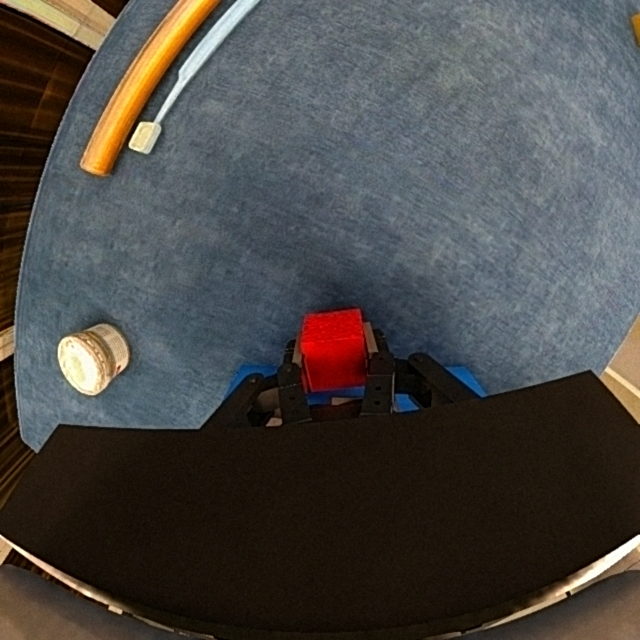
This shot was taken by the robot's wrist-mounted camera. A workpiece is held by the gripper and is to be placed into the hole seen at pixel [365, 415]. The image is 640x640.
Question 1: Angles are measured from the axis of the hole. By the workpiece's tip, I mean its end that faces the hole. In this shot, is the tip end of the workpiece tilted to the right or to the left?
It's tilted to the right.

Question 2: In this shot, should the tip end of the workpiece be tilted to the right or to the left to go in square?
It should be tilted to the left.

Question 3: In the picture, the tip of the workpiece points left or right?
right

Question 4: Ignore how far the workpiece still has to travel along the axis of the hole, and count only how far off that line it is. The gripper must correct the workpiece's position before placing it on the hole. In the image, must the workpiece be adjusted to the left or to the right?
To the right

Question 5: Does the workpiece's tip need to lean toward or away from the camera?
It needs to lean toward the camera.

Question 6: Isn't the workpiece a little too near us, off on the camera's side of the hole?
No

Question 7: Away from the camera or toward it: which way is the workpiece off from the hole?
away
